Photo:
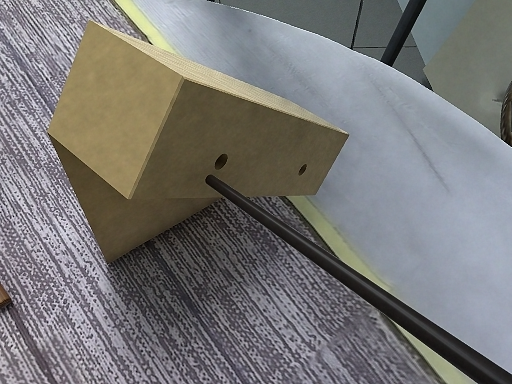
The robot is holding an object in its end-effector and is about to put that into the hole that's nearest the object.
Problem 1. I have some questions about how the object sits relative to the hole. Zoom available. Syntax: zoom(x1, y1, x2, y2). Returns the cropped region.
zoom(140, 120, 270, 250)
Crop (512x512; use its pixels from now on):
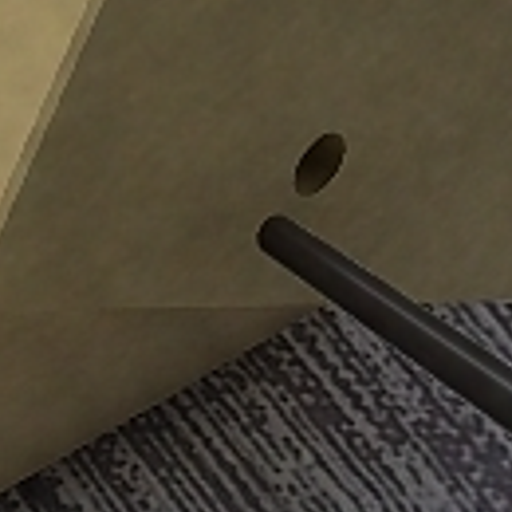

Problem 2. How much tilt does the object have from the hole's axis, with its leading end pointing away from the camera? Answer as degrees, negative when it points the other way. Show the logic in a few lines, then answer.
If it were straight, the object would be seen about 59° from end-on
It's seen about 60° from end-on
Its tail end leans 60 - 59 = 1° farther from the camera, so its leading end points closer to the camera
So: -1

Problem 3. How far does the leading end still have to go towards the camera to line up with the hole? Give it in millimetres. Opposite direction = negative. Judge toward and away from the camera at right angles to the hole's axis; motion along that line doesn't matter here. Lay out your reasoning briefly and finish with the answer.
Leading end at (267, 228), hole at (319, 164)
Gap along the axis ≈ 4.5 mm
Pushed straight in, it lands at (231, 202)
Its miss has a component of 50.4 px closer to the camera
Scale that way ≈ 5.93 px/mm
Offset = 50.4 / 5.93 = 8.5 mm
So: -8.5
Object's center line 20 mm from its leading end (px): (444, 353)
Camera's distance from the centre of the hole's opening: 16.3 cm
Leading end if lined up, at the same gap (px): (355, 188)
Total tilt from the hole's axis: 1 deg
